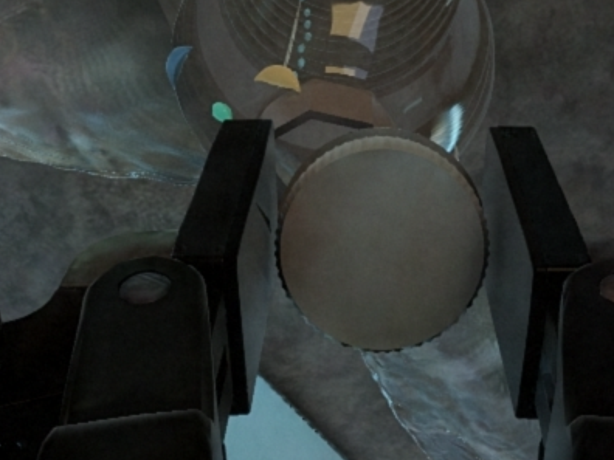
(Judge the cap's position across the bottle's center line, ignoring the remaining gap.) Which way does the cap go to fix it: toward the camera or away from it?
Toward the camera, 3.5 mm.

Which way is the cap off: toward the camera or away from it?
Away from the camera, 3.5 mm.

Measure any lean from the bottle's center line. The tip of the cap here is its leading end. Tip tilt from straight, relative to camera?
23° away from the camera.

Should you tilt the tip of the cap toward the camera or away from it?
toward

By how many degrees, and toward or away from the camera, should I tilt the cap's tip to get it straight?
23 degrees, toward the camera.

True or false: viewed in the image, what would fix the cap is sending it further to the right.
False

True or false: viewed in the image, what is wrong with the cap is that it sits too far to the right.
True

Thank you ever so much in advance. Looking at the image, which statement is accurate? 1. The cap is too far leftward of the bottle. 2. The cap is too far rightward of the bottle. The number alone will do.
2
